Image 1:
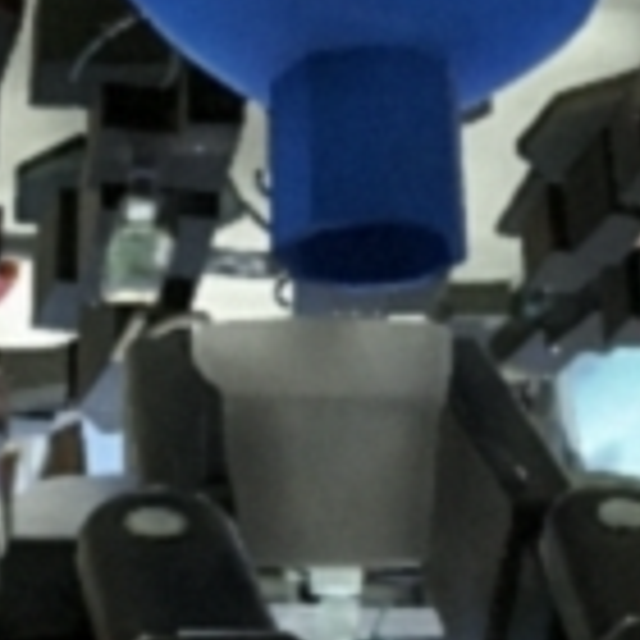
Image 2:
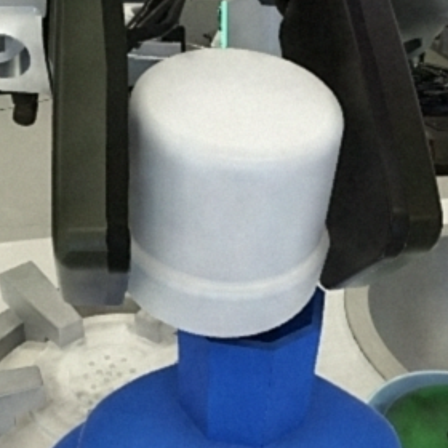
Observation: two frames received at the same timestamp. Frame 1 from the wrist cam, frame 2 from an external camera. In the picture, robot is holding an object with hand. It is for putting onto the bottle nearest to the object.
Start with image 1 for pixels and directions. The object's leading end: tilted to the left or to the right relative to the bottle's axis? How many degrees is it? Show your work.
Leading end at (321, 329)
20 mm back along its center line: (318, 534)
If it were straight, that would be at (320, 529)
The difference has a component of 2.8 px to the left
At about 10.43 px/mm, that's 2.8 / 10.43 = 0.3 mm
Its rear end leans asin(0.3 / 20) = 1° that way, so its leading end points to the right
Answer: Right, 1°
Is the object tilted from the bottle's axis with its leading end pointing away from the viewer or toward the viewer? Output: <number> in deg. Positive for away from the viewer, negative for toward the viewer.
-14
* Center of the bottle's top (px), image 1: (370, 255)
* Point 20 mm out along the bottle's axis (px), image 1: (373, 449)
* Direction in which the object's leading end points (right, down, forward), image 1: [0.03, -0.98, 0.20]
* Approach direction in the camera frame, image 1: [0.07, -0.90, 0.42]
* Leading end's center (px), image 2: (217, 254)
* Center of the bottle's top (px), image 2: (253, 299)
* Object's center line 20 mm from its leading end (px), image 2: (235, 118)
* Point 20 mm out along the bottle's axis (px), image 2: (261, 161)
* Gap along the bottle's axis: 7.9 mm
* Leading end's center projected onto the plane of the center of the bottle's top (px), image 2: (216, 304)
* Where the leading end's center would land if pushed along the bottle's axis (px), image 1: (320, 254)
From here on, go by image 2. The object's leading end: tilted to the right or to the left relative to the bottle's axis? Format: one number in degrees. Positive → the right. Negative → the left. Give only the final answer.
-5
